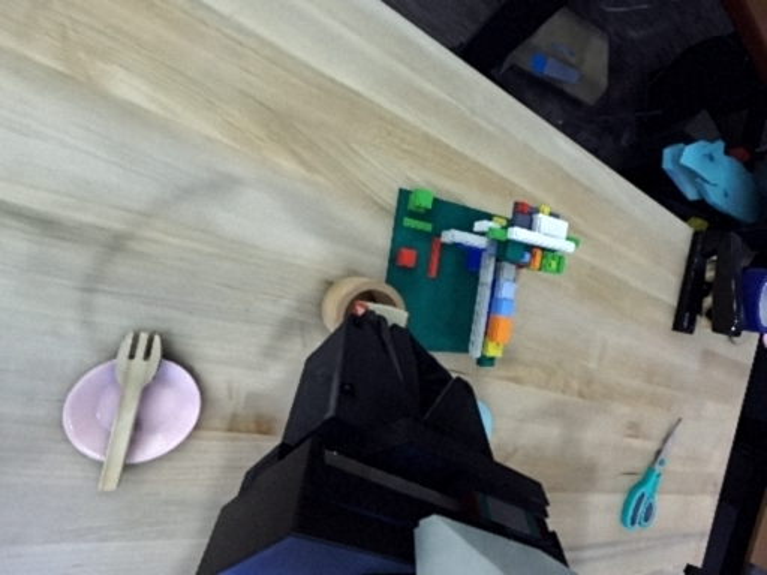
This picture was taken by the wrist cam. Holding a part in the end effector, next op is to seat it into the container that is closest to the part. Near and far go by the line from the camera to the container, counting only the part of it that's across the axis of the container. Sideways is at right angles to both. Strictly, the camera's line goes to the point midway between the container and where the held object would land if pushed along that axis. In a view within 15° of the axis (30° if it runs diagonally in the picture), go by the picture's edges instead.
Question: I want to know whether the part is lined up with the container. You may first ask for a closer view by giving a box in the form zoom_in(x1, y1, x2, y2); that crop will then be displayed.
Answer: zoom_in(270, 240, 420, 390)
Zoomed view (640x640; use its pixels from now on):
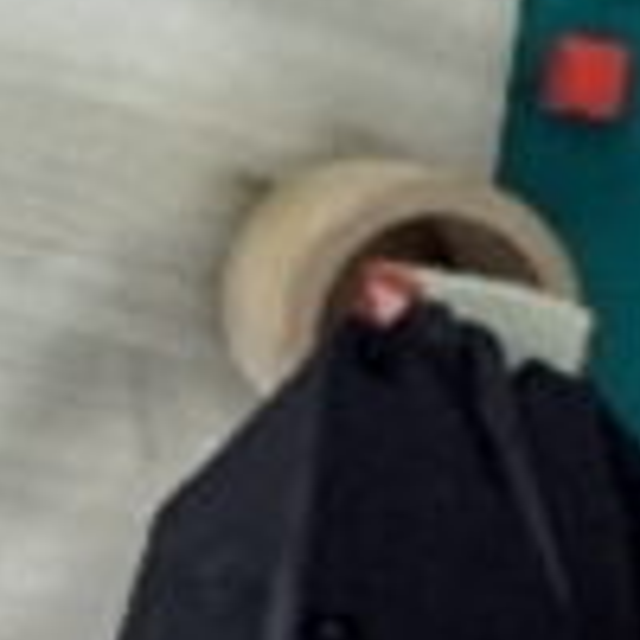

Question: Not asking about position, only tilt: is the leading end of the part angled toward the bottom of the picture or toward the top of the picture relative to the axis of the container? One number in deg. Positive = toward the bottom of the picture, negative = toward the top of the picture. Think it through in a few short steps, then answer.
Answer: Leading end at (431, 352)
10 mm back along its center line: (450, 364)
If it were straight, that would be at (450, 363)
The difference has a component of 0.0 px toward the top of the picture
At about 5.94 px/mm, that's 0.0 / 5.94 = 0.0 mm
Its tail end leans asin(0.0 / 10) = 0° that way
Answer: 0

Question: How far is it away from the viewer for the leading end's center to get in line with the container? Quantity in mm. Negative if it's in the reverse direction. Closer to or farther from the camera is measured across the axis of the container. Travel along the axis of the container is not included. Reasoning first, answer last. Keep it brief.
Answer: Leading end at (431, 352), container at (438, 337)
Gap along the axis ≈ 1.6 mm
Pushed straight in, it lands at (428, 351)
Its miss has a component of 2.1 px toward the viewer
Scale that way ≈ 5.2 px/mm
Offset = 2.1 / 5.2 = 0.4 mm
Answer: 0.4

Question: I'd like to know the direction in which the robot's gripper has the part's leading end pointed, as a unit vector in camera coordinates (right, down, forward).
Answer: [-0.37, -0.08, 0.93]

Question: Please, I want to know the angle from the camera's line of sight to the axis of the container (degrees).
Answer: 22
